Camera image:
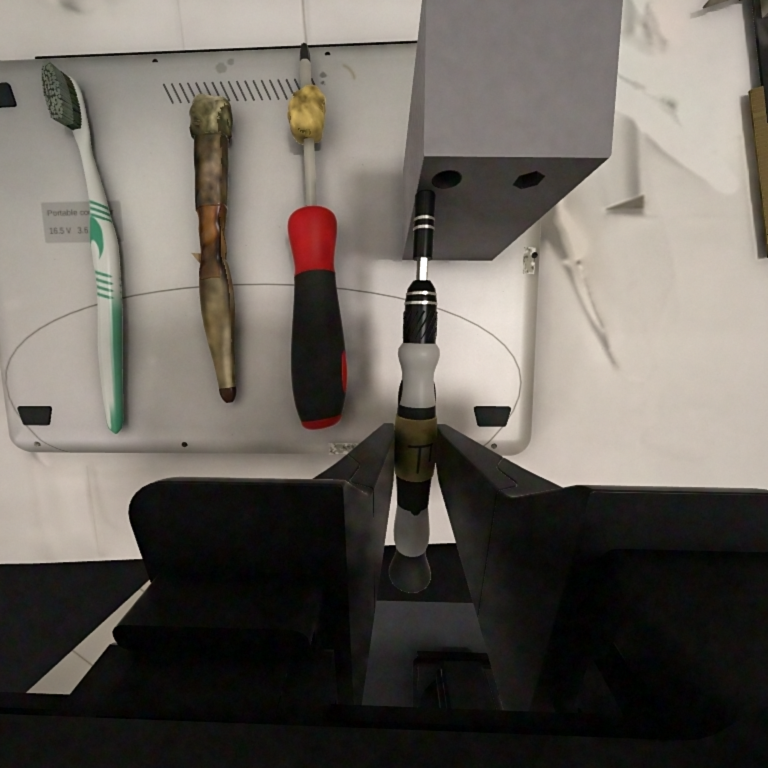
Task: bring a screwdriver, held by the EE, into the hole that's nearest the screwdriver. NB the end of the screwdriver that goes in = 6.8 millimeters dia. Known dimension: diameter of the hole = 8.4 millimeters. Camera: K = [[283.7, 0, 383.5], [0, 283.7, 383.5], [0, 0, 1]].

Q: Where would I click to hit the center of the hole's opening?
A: [446, 179]
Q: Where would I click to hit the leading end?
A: [425, 194]
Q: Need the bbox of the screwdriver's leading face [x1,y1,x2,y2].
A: [414, 188, 435, 198]
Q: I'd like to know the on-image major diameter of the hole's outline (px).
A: 29 px
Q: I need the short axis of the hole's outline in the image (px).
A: 17 px
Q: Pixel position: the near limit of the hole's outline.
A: [447, 170]
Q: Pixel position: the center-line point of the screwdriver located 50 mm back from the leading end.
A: [418, 351]
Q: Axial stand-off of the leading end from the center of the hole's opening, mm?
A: 1.6 mm
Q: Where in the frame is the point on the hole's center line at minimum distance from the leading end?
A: [446, 185]
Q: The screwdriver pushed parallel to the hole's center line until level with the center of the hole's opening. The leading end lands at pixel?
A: [425, 188]
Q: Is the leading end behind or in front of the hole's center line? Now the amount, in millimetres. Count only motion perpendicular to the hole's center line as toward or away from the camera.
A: behind, 3.6 mm
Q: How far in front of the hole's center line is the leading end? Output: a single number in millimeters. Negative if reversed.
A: -3.6
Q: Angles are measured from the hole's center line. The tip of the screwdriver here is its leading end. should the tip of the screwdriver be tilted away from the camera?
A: yes
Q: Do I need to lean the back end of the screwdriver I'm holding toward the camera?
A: Yes.
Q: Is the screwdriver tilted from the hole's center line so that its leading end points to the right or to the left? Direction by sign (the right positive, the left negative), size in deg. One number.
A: 2
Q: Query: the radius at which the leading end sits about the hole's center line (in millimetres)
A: 7.4 mm
